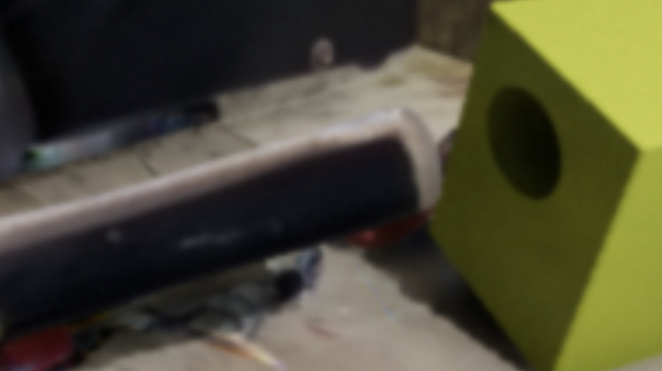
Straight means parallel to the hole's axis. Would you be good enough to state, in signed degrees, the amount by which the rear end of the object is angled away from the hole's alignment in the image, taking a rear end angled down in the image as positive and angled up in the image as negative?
+4°
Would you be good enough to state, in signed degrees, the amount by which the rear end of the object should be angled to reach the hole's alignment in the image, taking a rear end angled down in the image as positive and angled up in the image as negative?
-4°
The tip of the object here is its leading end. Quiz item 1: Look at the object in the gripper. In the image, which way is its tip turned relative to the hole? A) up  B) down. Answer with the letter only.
A
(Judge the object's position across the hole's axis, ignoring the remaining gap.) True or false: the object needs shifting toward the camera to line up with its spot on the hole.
True
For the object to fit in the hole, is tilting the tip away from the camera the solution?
Yes
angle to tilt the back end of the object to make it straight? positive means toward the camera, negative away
+2°
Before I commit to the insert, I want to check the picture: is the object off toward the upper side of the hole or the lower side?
It's off toward the upper side in the picture.
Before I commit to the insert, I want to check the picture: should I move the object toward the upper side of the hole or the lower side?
Move it toward the lower side in the picture.
